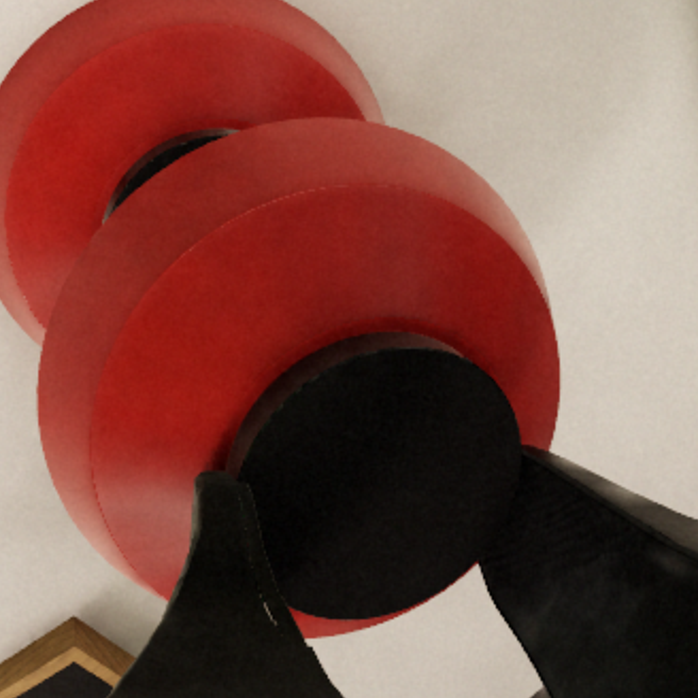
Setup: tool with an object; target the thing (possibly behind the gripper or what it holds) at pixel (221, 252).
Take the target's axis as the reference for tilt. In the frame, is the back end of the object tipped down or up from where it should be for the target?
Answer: up

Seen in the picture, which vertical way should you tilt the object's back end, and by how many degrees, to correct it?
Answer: Down, 7.5°

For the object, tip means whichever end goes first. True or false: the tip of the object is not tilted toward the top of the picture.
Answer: True

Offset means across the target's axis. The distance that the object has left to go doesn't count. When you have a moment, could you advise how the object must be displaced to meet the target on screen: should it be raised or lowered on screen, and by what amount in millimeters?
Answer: Raised, 24 mm

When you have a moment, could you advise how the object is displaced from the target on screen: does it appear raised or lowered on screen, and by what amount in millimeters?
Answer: Lowered, 24 mm

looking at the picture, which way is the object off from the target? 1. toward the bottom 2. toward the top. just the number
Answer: 1

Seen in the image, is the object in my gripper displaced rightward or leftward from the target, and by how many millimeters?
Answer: Rightward, 17 mm

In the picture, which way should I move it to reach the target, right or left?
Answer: left

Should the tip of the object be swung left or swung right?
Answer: It should be swung left.

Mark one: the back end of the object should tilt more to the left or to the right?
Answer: right
